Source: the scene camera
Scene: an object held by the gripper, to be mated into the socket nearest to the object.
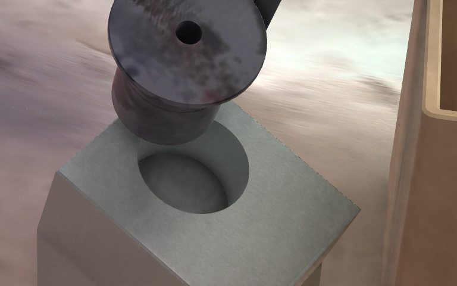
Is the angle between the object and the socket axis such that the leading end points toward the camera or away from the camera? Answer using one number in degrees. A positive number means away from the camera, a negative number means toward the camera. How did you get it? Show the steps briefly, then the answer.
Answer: If it were straight, the object would be seen about 36° from end-on
It's seen about 28° from end-on
Its rear end leans 36 - 28 = 8° toward the camera, so its leading end points away from the camera
Answer: 8
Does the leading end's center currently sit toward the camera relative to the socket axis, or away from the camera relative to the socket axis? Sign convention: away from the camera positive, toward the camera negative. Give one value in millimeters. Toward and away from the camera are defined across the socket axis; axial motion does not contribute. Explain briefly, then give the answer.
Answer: Leading end at [164, 98], socket at [193, 162]
Gap along the axis ≈ 9.3 mm
Pushed straight in, it lands at [158, 113]
Its miss has a component of 29.9 px away from the camera
Scale that way ≈ 2.52 px/mm
Offset = 29.9 / 2.52 = 11.9 mm
Answer: 11.9
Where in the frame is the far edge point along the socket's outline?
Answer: [213, 119]
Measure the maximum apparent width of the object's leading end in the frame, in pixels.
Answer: 108 px
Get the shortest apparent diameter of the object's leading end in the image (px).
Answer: 95 px
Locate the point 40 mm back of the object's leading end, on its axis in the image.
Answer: [186, 38]
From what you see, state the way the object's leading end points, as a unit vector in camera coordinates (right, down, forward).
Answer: [-0.21, 0.41, 0.89]
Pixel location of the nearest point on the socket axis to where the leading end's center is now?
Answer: [201, 148]
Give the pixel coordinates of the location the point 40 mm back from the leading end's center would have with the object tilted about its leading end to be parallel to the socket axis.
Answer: [195, 26]
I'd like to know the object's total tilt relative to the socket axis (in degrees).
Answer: 7°
